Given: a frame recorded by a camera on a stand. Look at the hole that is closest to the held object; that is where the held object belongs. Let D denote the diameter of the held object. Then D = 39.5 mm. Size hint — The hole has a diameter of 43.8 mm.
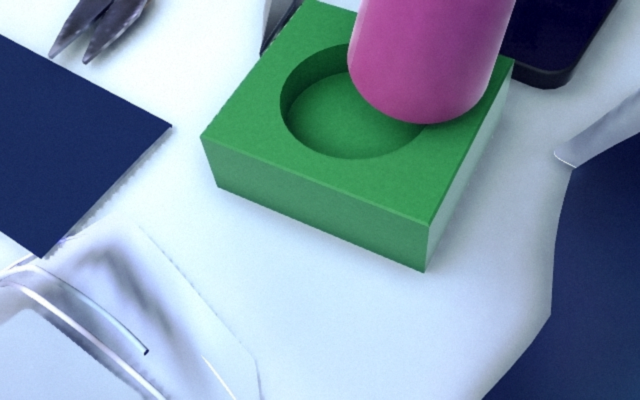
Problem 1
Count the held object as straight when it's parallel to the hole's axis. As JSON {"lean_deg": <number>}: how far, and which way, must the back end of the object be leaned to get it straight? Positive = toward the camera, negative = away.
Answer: {"lean_deg": -9.7}
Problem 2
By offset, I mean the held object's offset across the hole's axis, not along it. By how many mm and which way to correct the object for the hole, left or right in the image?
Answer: 17.3 mm left
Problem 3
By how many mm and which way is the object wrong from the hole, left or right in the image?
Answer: 17.3 mm right
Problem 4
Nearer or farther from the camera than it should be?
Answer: farther
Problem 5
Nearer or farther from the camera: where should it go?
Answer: nearer
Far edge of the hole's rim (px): [358, 42]
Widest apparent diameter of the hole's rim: 155 px
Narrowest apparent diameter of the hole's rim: 116 px
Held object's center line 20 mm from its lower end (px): [433, 13]
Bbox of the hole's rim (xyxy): [279, 42, 434, 159]
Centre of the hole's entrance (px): [356, 97]
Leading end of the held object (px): [419, 61]
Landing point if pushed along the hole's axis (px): [417, 82]
